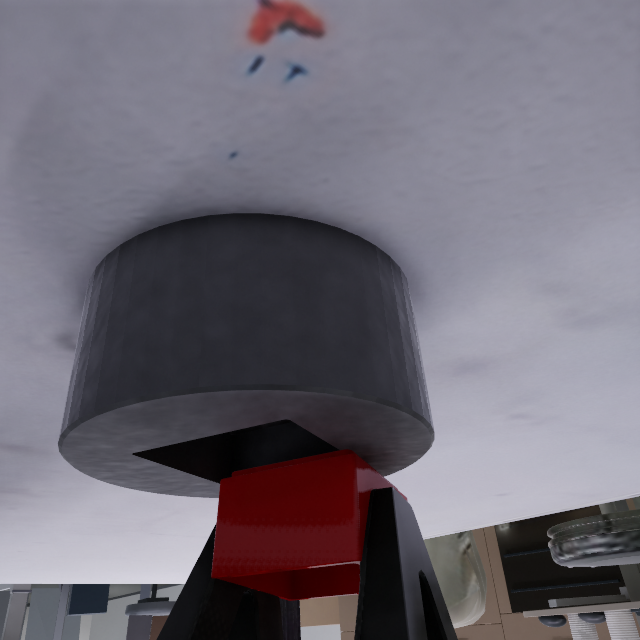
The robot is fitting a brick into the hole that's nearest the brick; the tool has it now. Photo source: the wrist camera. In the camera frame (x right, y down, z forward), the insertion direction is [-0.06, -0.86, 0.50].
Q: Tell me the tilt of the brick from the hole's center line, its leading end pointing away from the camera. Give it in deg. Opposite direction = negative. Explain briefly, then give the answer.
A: Leading end at x=318, y=479
20 mm back along its center line: x=318, y=577
If it were straight, that would be at x=323, y=578
The difference has a component of 1.0 px closer to the camera
At about 0.5 px/mm, that's 1.0 / 0.5 = 2.0 mm
Its rear end leans asin(2.0 / 20) = 6° that way, so its leading end points farther from the camera
Answer: 6
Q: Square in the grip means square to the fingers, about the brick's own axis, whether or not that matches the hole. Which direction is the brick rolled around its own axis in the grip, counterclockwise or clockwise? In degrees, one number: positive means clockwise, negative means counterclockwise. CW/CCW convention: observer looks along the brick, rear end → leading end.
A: -1
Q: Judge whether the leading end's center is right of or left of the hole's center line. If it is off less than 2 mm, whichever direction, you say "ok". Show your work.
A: Leading end at x=318, y=479, hole at x=254, y=458
Gap along the axis ≈ 1.8 mm
Pushed straight in, it lands at x=317, y=471
Its miss has a component of 63.2 px right
Scale that way ≈ 4.69 px/mm
Offset = 63.2 / 4.69 = 13.5 mm
Answer: Right
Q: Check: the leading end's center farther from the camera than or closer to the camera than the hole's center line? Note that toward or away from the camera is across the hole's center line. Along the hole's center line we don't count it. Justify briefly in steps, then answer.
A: Leading end at x=318, y=479, hole at x=254, y=458
Gap along the axis ≈ 1.8 mm
Pushed straight in, it lands at x=317, y=471
Its miss has a component of 15.8 px farther from the camera
Scale that way ≈ 1.26 px/mm
Offset = 15.8 / 1.26 = 12.5 mm
Answer: Farther
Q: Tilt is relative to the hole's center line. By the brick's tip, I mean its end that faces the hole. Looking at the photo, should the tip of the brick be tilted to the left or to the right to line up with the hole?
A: To the left.
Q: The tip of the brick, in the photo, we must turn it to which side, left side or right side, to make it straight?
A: left
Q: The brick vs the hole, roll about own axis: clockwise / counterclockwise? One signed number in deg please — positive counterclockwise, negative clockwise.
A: 1
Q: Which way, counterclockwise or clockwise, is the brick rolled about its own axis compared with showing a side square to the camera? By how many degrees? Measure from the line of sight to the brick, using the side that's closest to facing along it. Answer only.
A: 27° counterclockwise
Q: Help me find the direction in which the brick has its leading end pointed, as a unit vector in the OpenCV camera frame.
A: [-0.01, -0.81, 0.58]
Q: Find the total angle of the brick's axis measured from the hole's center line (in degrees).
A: 6
